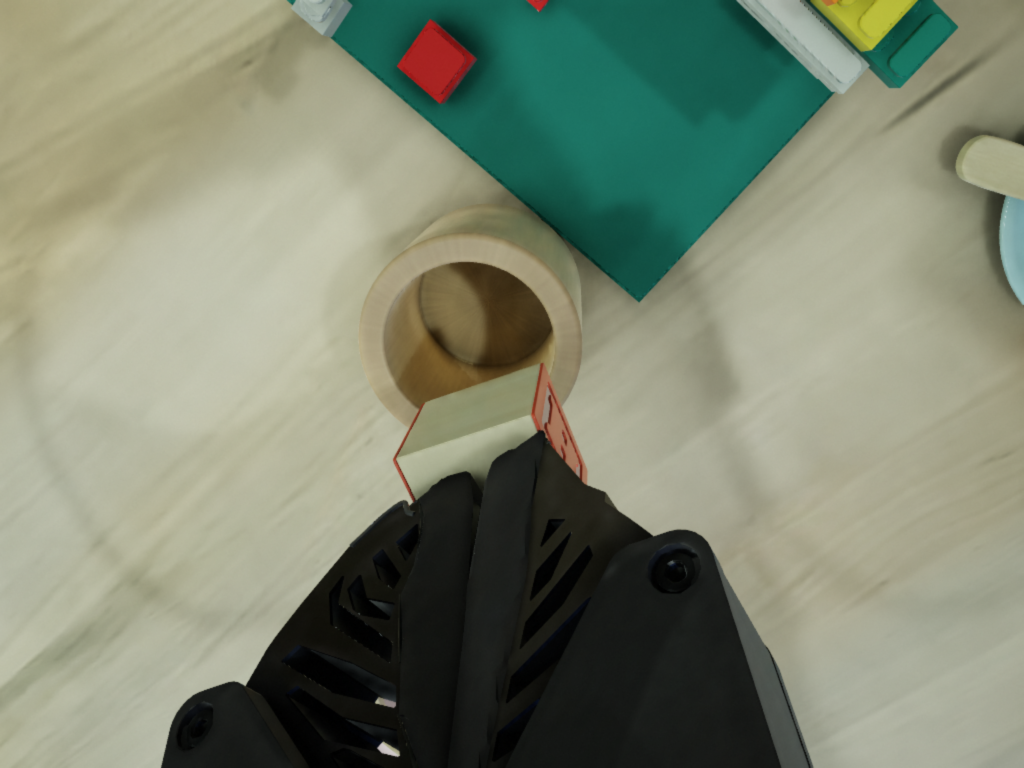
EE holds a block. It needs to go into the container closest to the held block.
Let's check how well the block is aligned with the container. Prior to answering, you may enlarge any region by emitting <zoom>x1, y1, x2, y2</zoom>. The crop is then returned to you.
<zoom>260, 210, 750, 700</zoom>
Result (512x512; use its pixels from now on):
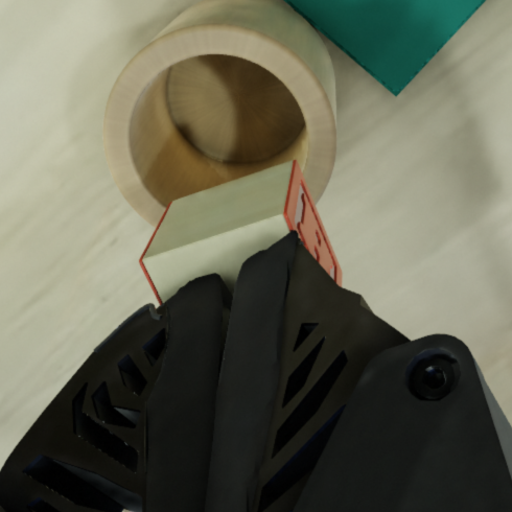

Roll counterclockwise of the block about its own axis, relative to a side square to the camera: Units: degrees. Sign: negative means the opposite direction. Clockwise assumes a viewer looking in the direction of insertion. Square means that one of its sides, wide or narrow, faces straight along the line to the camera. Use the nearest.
+35

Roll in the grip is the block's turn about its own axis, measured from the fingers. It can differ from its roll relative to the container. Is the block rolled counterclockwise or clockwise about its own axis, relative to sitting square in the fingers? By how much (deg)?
Clockwise, 4°

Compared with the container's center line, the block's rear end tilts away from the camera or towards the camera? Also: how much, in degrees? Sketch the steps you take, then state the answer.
If it were straight, the block would be seen about 25° from end-on
It's seen about 26° from end-on
Its rear end leans 26 - 25 = 1° away from the camera, so its leading end points towards the camera
Answer: Away, 1°

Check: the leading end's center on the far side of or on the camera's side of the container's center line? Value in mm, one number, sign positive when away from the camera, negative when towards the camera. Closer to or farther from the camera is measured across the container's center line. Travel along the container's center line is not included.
+9.9

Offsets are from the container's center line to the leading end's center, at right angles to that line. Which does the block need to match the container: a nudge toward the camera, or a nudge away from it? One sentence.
It needs a nudge toward the camera.

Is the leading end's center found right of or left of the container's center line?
Right

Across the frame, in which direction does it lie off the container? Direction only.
right

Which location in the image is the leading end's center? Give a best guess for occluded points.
(256, 237)

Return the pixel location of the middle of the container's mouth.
(218, 143)

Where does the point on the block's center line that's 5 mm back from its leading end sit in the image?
(254, 247)

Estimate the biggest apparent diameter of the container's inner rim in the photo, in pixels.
180 px

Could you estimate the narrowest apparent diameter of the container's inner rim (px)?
169 px

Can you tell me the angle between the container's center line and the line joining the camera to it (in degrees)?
19°

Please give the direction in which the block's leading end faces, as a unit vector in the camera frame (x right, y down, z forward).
[0.10, -0.37, 0.92]

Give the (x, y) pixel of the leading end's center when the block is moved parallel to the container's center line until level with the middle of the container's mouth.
(264, 196)
